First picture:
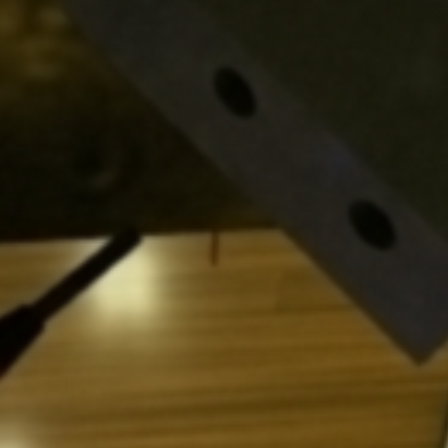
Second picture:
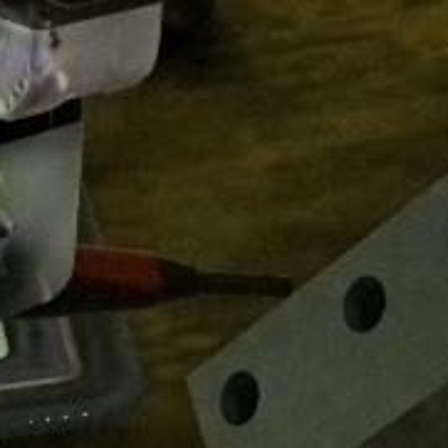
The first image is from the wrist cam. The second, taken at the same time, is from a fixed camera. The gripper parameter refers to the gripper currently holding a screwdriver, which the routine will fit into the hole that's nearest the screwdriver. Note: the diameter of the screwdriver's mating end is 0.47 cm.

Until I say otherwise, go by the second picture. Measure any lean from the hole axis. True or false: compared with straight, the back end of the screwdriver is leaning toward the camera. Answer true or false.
true
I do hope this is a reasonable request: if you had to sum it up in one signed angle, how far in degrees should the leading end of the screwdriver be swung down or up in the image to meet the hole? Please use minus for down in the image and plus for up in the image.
-6°
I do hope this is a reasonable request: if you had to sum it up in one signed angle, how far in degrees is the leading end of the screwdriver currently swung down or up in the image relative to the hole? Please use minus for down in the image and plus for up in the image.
+6°
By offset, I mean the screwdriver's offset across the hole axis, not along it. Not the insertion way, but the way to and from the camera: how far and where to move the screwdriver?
7 mm farther from the camera
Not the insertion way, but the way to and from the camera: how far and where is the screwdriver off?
7 mm too close to the camera
